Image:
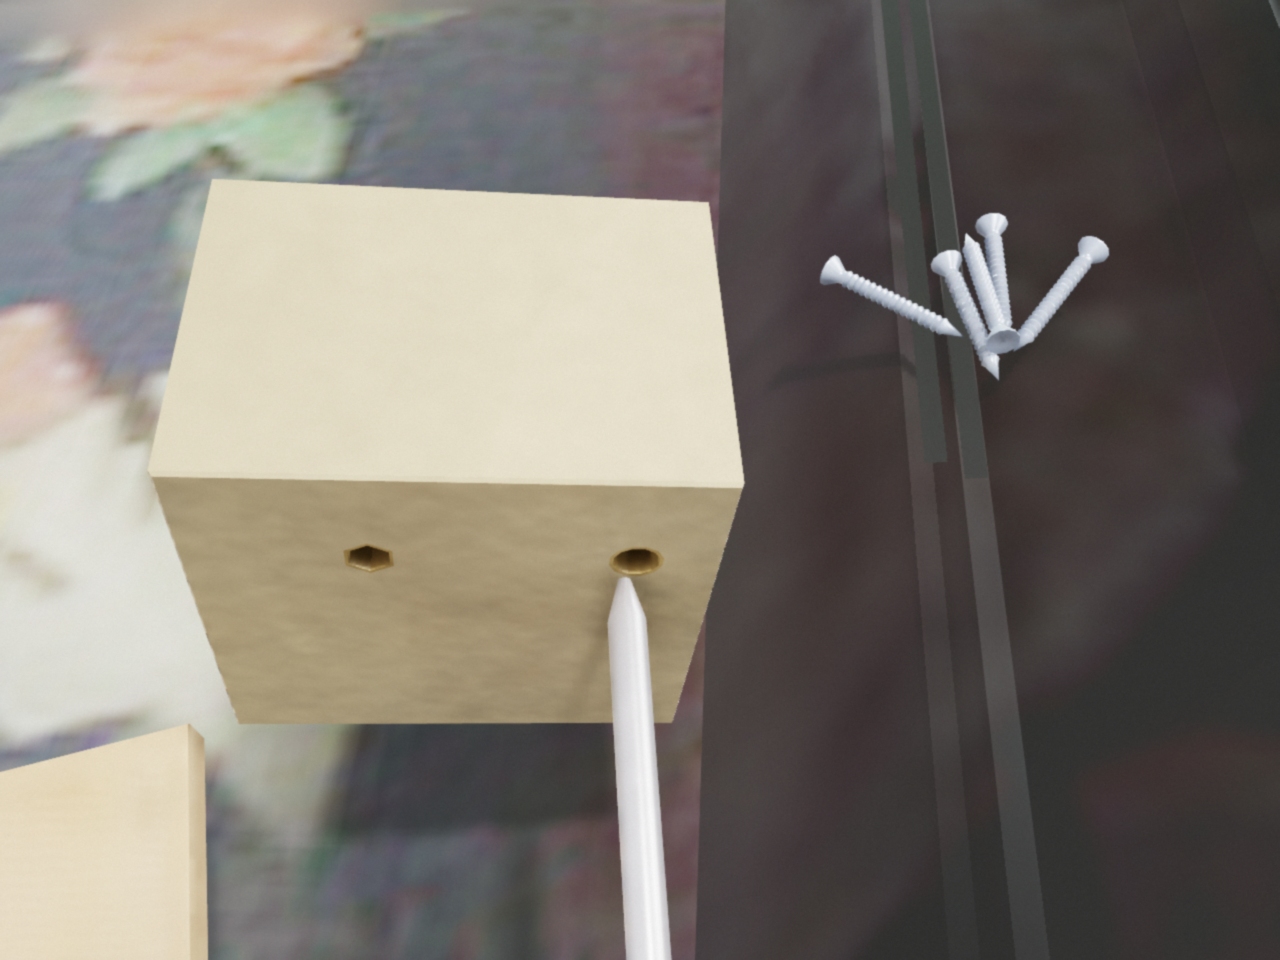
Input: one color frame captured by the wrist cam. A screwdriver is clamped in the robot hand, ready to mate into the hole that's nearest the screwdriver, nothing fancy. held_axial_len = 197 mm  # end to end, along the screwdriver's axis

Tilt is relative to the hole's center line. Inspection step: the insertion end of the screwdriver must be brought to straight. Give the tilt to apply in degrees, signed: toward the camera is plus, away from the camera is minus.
-4°
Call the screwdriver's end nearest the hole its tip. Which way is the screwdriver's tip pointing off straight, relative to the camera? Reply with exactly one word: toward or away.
toward
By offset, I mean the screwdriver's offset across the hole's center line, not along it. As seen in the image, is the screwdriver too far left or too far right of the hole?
Too far left
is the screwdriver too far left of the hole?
yes
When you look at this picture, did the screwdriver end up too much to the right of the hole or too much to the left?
left
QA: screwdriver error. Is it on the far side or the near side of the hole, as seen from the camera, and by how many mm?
Far side, 3.2 mm
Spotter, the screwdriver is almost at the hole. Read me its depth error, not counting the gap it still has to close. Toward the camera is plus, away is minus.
-3.2 mm
